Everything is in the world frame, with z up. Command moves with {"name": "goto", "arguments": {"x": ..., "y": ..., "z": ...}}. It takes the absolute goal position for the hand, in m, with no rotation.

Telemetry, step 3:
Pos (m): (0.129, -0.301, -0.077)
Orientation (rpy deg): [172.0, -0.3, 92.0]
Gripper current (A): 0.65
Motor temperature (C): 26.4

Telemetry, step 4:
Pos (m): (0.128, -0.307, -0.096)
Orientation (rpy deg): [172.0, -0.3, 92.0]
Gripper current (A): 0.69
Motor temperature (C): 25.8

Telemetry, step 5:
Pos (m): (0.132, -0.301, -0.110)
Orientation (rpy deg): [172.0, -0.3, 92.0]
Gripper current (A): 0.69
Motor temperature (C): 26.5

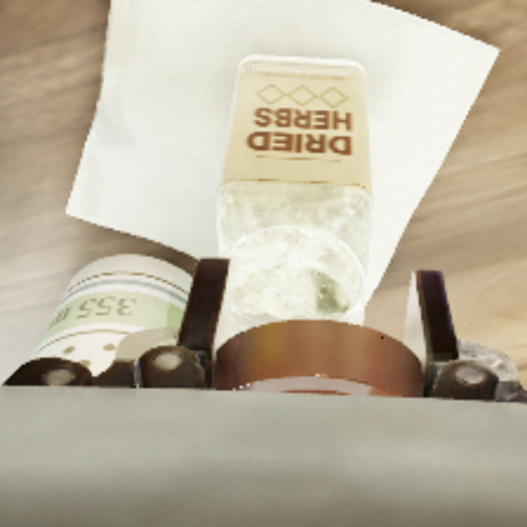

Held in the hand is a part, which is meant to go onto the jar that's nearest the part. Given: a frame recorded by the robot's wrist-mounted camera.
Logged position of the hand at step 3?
(0.129, -0.301, -0.077)

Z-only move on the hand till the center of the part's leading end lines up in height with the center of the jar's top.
{"name": "goto", "arguments": {"x": 0.132, "y": -0.301, "z": -0.151}}

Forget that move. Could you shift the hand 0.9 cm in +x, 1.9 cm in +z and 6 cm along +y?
{"name": "goto", "arguments": {"x": 0.141, "y": -0.241, "z": -0.091}}
